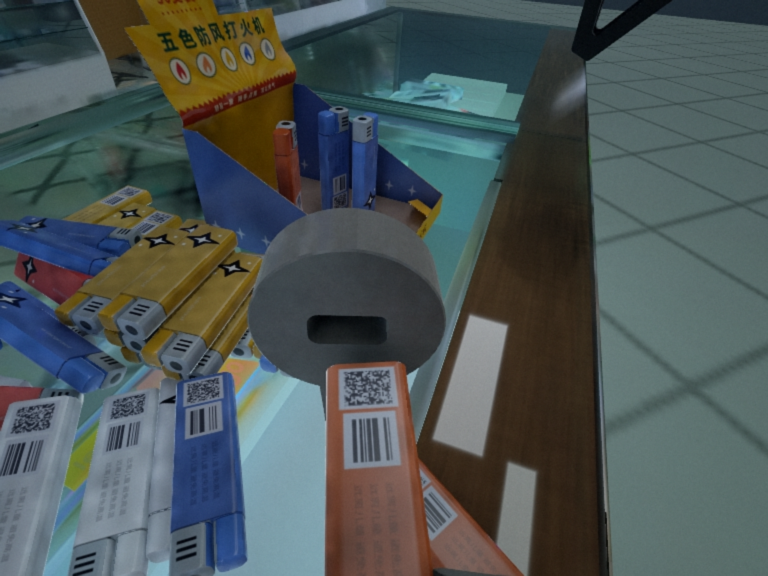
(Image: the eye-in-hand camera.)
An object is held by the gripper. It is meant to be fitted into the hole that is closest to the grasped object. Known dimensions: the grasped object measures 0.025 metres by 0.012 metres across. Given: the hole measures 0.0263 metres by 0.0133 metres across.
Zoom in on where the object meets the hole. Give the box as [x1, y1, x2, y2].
[180, 176, 580, 576]
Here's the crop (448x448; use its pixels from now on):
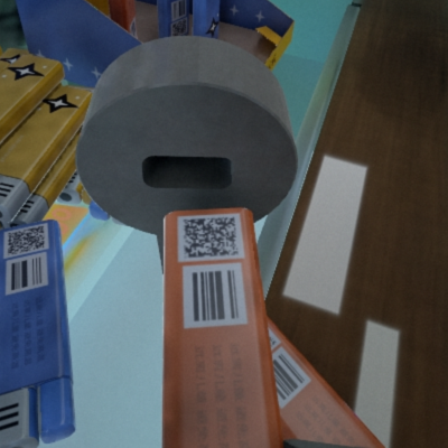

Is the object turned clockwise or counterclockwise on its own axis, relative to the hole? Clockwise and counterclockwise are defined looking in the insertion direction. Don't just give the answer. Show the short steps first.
Across its leading end, its midline runs from [164, 222] to [251, 217]
Matched to the hole, that would run from [164, 221] to [251, 218]
So it's rolled about 2° counterclockwise
Answer: counterclockwise

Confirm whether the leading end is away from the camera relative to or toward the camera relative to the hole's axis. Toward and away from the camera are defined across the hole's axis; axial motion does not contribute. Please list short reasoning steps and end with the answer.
Leading end at [208, 219], hole at [188, 173]
Gap along the axis ≈ 10.2 mm
Pushed straight in, it lands at [208, 192]
Its miss has a component of 19.6 px away from the camera
Scale that way ≈ 2.31 px/mm
Offset = 19.6 / 2.31 = 8.5 mm
Answer: away

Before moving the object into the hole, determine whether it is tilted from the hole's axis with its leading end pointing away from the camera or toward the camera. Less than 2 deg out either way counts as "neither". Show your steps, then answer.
Leading end at [208, 219]
50 mm back along its center line: [221, 422]
If it were straight, that would be at [208, 414]
The difference has a component of 10.2 px away from the camera
At about 1.73 px/mm, that's 10.2 / 1.73 = 5.9 mm
Its back end leans asin(5.9 / 50) = 7° that way, so its leading end points toward the camera
Answer: toward

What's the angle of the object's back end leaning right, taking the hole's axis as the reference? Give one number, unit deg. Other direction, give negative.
3

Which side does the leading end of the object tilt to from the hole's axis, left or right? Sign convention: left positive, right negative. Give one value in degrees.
3

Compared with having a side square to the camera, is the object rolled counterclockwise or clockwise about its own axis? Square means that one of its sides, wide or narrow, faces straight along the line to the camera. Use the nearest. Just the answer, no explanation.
clockwise

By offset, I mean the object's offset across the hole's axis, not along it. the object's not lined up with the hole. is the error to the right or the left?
to the right

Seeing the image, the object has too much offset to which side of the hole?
The right
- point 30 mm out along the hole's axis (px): [184, 262]
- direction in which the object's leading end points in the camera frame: [-0.08, -0.73, 0.68]
